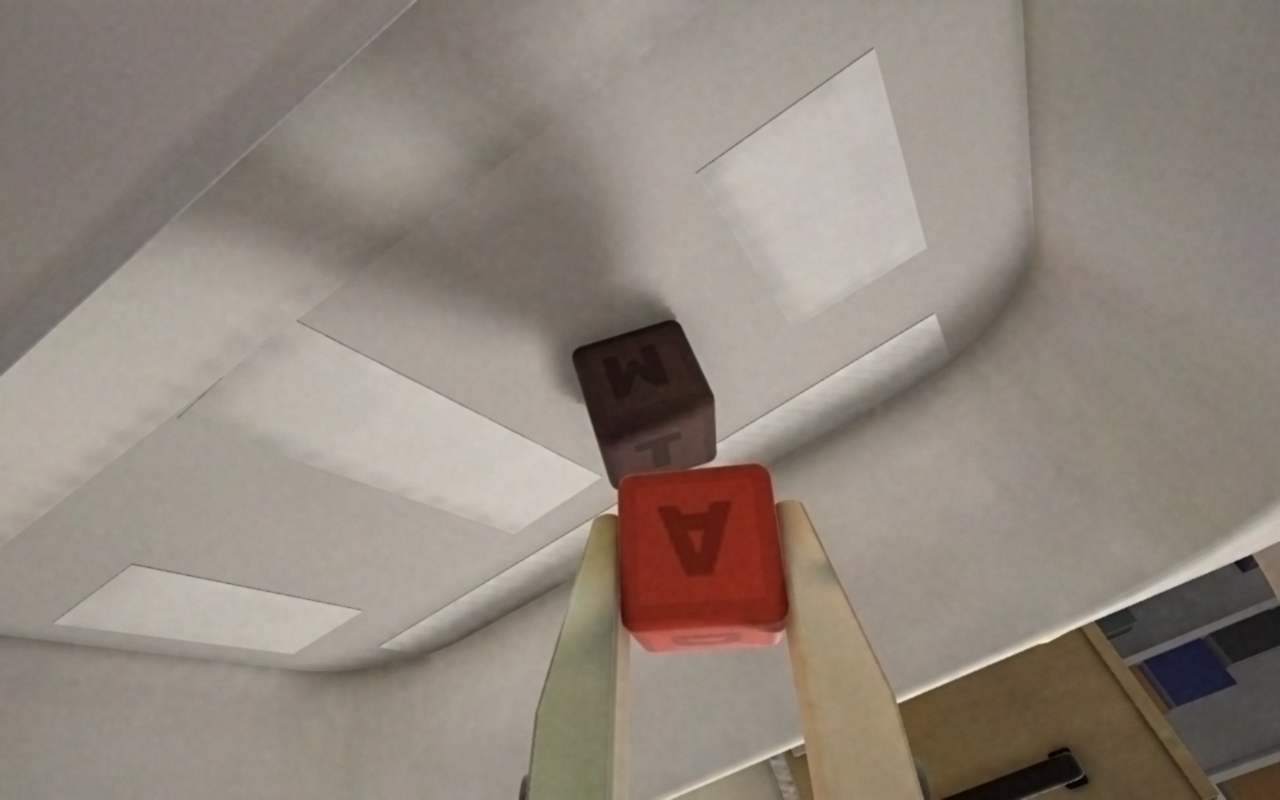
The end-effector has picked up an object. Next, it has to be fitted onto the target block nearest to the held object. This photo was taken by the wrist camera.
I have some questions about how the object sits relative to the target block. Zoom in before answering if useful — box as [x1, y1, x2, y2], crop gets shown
[440, 200, 950, 710]
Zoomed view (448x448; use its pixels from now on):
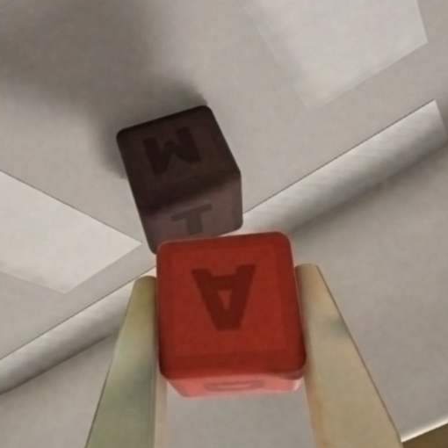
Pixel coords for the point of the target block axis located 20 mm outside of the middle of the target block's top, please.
(216, 272)
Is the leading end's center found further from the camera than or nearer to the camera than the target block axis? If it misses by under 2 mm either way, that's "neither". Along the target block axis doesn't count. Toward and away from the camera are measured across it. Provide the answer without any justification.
Nearer
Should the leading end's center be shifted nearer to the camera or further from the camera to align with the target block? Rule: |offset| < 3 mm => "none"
Further
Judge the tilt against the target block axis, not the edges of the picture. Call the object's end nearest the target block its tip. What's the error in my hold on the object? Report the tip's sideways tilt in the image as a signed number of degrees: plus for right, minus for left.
16°
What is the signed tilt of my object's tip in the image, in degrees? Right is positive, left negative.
16°
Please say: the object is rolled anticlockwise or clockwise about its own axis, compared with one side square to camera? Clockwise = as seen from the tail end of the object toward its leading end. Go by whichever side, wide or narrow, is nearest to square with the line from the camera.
Anticlockwise
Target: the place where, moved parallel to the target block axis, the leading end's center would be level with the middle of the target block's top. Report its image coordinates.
(197, 188)
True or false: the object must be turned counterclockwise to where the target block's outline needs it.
False
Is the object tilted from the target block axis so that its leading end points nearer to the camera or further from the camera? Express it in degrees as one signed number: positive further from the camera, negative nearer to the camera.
-6
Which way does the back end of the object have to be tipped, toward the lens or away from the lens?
Toward the lens
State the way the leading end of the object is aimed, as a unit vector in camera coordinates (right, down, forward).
[-0.04, -0.87, 0.49]
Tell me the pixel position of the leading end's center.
(225, 256)
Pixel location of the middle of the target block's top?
(195, 220)
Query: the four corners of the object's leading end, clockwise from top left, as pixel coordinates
(156, 238), (286, 226), (284, 271), (175, 280)
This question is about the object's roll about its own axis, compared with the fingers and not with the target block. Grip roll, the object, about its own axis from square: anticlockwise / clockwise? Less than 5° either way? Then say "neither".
neither
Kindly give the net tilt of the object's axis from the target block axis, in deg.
17°
